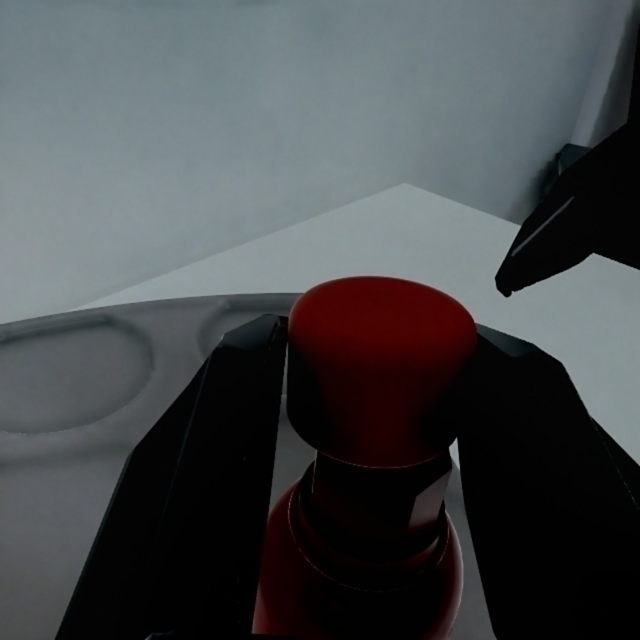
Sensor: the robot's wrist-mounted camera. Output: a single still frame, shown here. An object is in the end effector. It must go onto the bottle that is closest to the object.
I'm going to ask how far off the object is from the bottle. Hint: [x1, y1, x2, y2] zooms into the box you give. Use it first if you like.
[190, 290, 460, 560]
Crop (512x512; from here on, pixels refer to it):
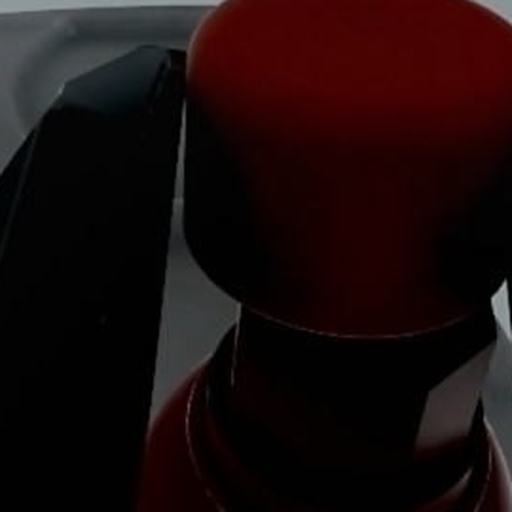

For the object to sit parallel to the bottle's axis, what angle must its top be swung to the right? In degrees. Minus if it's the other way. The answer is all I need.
3

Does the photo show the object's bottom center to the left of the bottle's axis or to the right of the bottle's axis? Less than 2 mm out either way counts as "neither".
left

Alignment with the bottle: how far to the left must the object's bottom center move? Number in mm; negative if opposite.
-3.0

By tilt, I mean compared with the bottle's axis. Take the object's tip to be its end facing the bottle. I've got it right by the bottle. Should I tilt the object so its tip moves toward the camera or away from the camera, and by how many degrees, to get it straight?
Tip away from the camera, 6°

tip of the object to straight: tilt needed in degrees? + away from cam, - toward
+6°

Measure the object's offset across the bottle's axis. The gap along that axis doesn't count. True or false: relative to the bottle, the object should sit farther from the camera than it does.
False

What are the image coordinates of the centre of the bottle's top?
[368, 284]

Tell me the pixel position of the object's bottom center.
[346, 228]

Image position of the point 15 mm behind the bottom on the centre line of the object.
[361, 87]

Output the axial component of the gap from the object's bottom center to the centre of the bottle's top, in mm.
4.6 mm

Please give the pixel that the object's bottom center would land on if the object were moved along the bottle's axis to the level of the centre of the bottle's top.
[339, 264]

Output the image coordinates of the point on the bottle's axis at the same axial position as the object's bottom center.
[375, 248]

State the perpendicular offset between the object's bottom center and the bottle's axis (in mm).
3.5 mm
